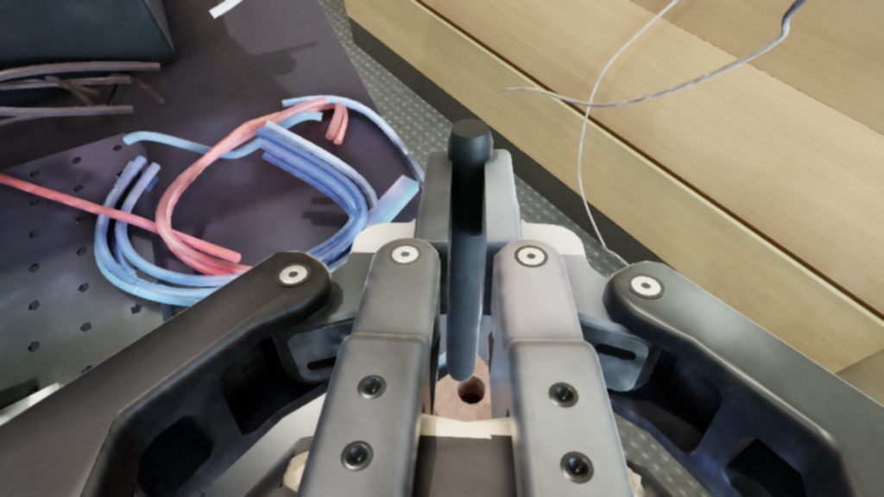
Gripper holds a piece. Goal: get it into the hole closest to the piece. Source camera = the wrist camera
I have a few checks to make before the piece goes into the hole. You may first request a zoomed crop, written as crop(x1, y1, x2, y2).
crop(400, 290, 550, 440)
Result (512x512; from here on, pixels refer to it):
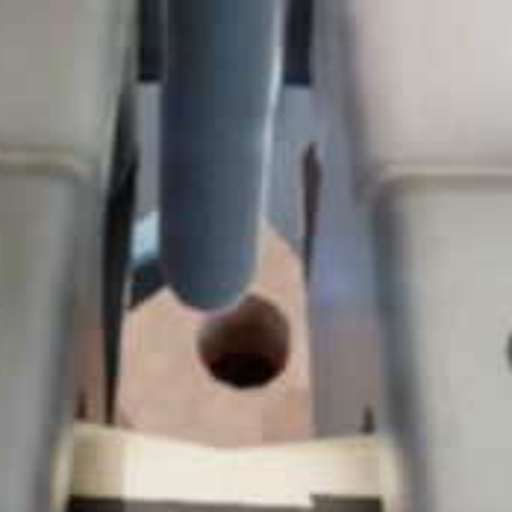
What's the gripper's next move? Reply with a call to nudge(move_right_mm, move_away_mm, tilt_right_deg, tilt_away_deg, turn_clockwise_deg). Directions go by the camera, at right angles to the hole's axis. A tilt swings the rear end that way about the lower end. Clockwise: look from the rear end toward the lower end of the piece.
nudge(4.2, 2.1, -1, -16, 0)
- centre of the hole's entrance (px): (244, 340)
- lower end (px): (208, 276)
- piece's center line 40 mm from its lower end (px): (218, 22)
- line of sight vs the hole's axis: 16 degrees
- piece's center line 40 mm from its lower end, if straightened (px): (205, 127)
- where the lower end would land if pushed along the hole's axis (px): (209, 356)
